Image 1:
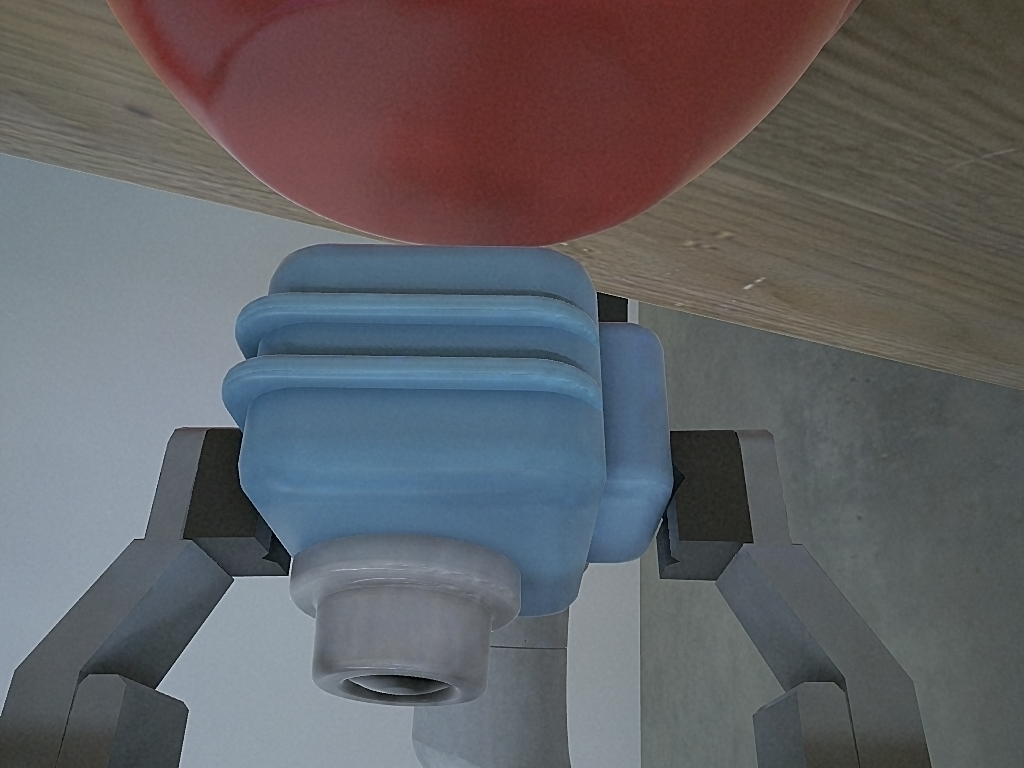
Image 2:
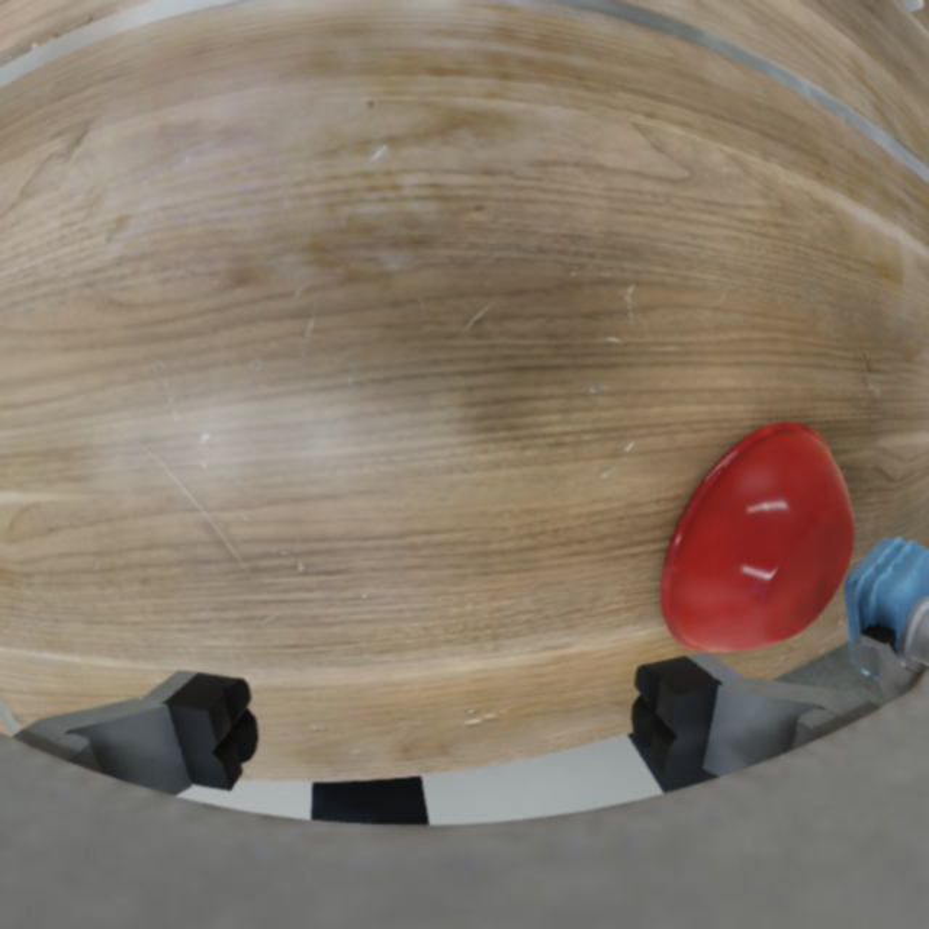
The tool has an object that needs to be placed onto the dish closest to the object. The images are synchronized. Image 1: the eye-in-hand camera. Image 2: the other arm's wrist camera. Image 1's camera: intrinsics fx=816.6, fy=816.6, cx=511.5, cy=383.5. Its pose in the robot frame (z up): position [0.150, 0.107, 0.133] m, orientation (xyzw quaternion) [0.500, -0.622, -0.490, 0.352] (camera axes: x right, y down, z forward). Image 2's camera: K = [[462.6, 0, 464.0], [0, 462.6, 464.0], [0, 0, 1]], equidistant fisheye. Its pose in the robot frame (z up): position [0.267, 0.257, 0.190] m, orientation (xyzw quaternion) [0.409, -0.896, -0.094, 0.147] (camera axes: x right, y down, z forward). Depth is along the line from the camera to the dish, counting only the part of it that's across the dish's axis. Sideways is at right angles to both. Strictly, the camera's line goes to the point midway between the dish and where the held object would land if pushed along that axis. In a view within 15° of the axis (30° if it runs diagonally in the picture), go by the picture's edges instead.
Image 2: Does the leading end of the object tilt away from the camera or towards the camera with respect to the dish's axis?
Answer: Away
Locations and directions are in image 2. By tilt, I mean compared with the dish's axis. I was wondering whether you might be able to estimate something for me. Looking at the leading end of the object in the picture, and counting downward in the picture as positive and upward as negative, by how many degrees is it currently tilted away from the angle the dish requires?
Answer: +10.5°
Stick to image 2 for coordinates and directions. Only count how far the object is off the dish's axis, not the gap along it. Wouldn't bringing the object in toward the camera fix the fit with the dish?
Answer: No
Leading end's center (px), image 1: [447, 354]
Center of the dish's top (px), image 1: [455, 153]
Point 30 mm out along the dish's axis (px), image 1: [443, 303]
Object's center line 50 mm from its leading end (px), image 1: [427, 670]
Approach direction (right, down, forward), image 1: [0.05, -0.96, 0.27]
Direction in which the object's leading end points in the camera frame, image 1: [0.01, -0.86, 0.50]
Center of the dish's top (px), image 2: [813, 578]
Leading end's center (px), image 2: [867, 601]
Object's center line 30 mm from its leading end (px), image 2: [910, 616]
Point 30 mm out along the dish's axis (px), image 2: [849, 602]
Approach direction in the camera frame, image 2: [-0.19, -0.29, 0.94]
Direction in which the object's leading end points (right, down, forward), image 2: [-0.11, -0.05, 0.99]
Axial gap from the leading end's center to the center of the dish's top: 4.19 cm
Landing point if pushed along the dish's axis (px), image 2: [815, 567]
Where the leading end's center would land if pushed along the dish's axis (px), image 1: [464, 130]
